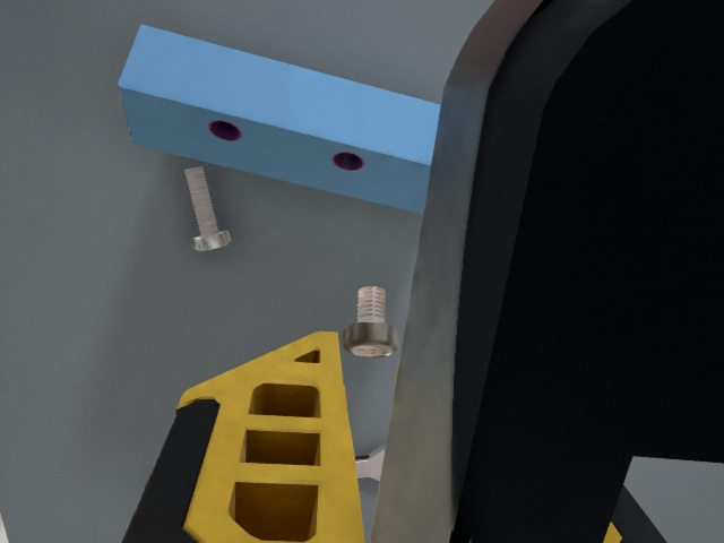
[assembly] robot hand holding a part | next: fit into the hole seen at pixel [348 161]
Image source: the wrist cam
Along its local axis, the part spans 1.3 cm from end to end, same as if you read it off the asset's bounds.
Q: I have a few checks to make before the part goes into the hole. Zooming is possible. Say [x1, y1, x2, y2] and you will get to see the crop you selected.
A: [240, 100, 580, 440]
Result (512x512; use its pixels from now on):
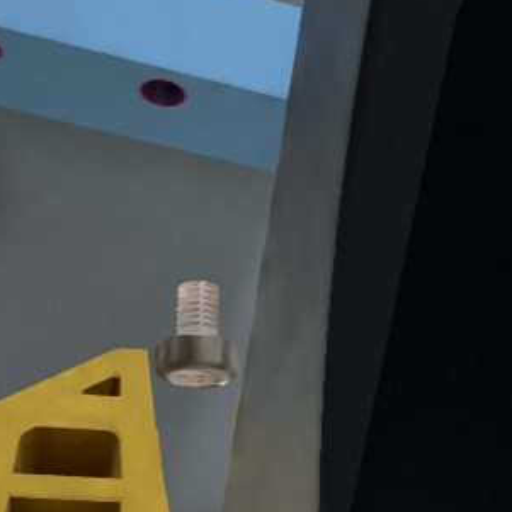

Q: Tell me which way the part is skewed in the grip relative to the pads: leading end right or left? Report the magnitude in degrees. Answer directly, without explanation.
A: 0 degrees

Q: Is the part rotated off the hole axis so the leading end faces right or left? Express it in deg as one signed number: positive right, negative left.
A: -6

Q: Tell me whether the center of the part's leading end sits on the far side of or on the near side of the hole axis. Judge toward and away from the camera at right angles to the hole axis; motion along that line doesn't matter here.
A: far side

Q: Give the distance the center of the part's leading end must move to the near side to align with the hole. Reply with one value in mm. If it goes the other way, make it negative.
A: 3
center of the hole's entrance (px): (162, 93)
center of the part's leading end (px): (198, 289)
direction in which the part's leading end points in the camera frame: [0.03, -0.89, 0.46]
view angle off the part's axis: 65 degrees
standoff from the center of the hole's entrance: 30 mm
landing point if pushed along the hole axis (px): (224, 113)
